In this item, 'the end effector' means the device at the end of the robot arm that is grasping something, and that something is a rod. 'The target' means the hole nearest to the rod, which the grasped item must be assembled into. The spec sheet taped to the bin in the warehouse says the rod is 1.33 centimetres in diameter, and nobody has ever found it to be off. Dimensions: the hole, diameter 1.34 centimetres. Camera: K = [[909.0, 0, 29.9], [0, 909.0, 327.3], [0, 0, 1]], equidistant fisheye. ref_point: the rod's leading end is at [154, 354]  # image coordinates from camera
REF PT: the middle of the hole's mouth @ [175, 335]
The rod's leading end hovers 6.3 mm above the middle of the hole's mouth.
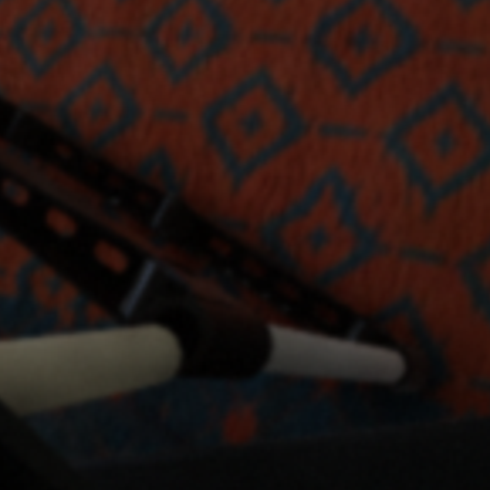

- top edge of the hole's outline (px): [179, 306]
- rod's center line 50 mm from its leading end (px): [34, 375]
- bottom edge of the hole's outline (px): [171, 364]
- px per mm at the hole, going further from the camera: 3.7
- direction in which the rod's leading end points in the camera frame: [0.55, -0.05, 0.83]
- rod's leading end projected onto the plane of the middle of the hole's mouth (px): [168, 356]
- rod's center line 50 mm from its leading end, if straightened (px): [13, 338]

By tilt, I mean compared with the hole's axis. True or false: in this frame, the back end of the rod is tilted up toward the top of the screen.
False

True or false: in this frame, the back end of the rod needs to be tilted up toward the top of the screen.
True

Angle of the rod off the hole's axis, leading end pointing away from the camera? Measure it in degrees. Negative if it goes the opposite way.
6

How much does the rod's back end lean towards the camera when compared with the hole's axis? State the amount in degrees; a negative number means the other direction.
6

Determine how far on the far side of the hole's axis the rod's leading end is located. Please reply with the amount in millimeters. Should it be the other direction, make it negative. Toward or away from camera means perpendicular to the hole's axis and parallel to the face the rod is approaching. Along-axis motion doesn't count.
1
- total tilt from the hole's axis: 9 deg
